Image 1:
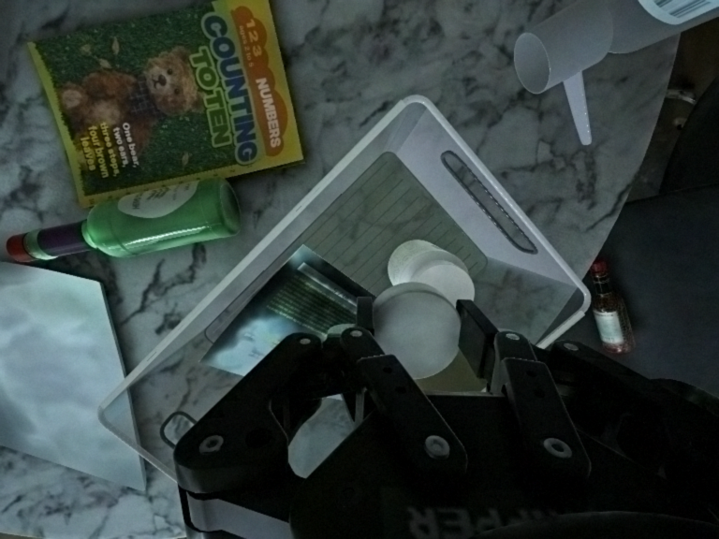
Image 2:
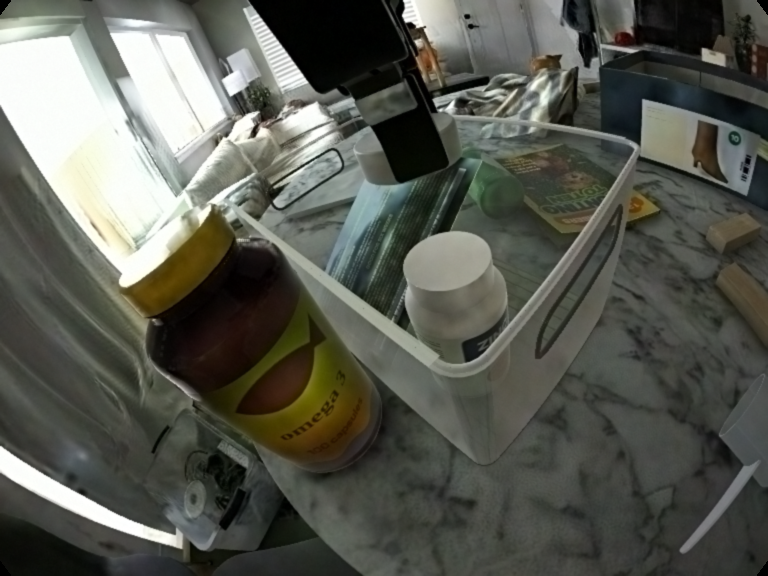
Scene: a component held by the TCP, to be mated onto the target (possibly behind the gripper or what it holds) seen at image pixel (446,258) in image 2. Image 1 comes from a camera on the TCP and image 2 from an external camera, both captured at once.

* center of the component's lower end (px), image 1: [410, 324]
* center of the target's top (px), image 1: [443, 295]
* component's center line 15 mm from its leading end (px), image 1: [415, 336]
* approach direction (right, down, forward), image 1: [-0.03, -0.20, 0.98]
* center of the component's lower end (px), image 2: [412, 160]
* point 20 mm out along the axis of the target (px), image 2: [437, 221]
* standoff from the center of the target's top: 3.77 cm
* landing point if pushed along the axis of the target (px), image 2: [432, 225]
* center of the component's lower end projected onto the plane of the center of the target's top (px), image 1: [399, 303]

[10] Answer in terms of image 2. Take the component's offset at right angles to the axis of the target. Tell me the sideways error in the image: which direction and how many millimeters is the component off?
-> Left, 2.6 mm

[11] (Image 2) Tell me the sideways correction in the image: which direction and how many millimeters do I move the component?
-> Right, 2.6 mm

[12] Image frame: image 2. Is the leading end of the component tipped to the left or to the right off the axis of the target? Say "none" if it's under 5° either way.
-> none

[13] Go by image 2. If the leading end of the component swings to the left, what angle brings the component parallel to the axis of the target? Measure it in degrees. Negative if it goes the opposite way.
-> 1.0

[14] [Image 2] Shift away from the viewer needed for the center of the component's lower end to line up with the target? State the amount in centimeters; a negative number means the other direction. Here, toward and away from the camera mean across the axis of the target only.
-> -2.85

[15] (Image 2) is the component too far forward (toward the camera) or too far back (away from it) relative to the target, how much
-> too far back, 28.5 mm

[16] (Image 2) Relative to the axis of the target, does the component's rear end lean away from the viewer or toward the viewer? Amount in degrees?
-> away, 1.0°

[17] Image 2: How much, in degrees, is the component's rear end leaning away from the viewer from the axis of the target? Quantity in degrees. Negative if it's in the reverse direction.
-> 1.0
